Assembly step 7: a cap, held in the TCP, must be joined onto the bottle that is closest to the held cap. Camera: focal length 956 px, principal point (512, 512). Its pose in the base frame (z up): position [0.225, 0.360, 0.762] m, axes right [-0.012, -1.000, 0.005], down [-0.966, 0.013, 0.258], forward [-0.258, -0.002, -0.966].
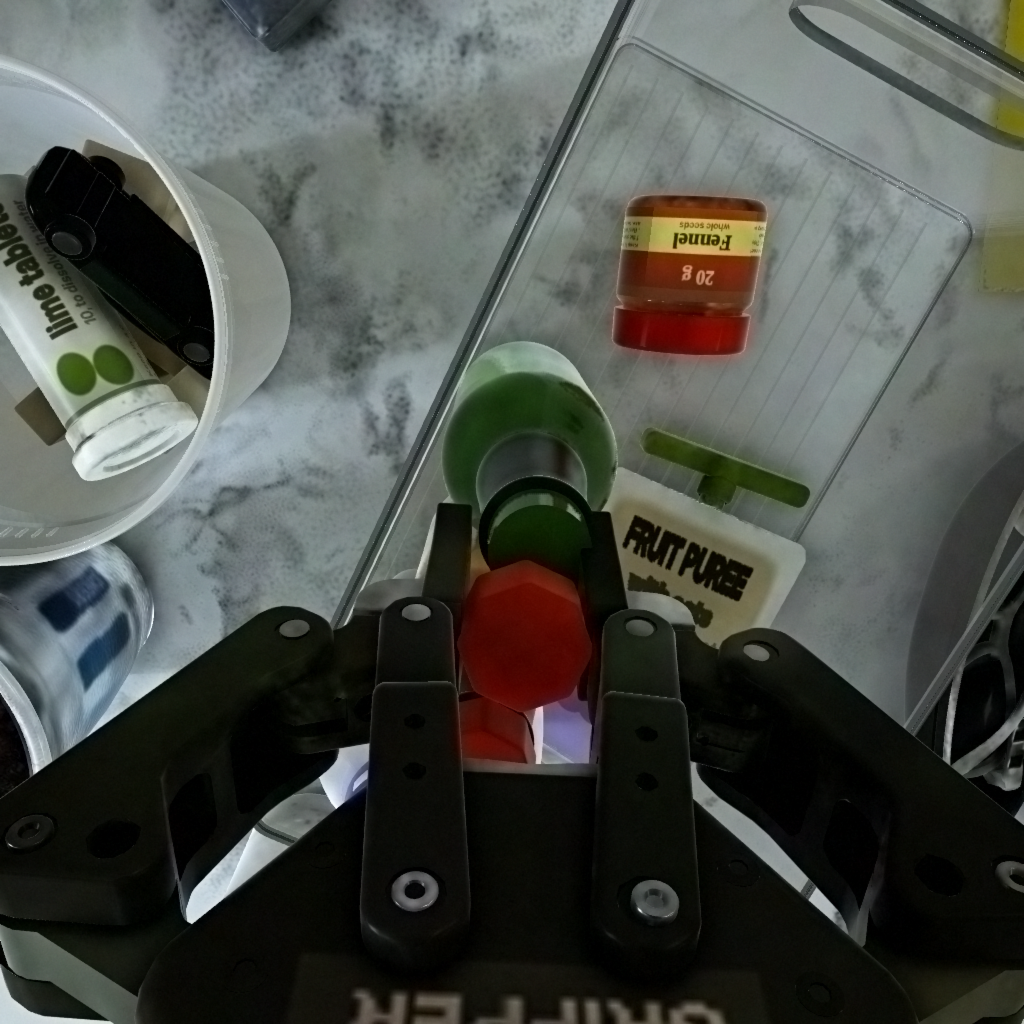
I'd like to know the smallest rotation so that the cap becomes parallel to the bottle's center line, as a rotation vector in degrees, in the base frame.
[-1, -4, 0]
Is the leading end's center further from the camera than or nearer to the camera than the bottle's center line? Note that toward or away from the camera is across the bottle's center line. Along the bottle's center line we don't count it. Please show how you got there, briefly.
Leading end at (522, 623), bottle at (540, 555)
Gap along the axis ≈ 5.3 mm
Pushed straight on, it lands at (522, 613)
Its miss has a component of 56.5 px further from the camera
Scale that way ≈ 4.95 px/mm
Offset = 56.5 / 4.95 = 11.4 mm
=> further
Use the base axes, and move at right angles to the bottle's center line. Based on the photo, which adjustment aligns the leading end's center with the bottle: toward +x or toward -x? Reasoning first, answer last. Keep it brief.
Move to the right ≈ 4.3 mm, along [0.06, -1.00, 0.00]
Move further from the camera ≈ -11.4 mm, along [-1.00, -0.06, 0.00]
x: 4.3 × 0.06 + -11.4 × -1.0 = 11.7 mm
=> +x
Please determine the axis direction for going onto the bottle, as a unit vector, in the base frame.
[0.00, 0.00, -1.00]
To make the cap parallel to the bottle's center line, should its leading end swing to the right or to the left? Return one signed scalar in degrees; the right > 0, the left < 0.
1
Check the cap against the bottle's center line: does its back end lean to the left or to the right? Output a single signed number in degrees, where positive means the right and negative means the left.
1
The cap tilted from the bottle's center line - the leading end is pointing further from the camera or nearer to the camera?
further
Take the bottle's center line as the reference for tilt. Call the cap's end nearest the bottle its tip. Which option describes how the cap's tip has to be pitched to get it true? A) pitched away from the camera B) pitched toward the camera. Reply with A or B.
B
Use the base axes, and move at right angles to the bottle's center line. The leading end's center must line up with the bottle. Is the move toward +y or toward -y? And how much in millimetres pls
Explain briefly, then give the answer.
Move to the right ≈ 4.3 mm, along [0.06, -1.00, 0.00]
Move further from the camera ≈ -11.4 mm, along [-1.00, -0.06, 0.00]
y: 4.3 × -1.0 + -11.4 × -0.06 = -3.6 mm
=> 3.6 mm -y
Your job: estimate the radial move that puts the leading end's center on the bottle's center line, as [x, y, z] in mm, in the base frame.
[11.7, -3.6, 0.0]
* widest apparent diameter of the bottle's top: 106 px
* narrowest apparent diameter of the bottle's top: 100 px
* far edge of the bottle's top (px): (543, 605)
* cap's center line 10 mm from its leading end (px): (524, 640)
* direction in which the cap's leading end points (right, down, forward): [-0.02, -0.18, 0.98]
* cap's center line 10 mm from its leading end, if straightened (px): (523, 644)
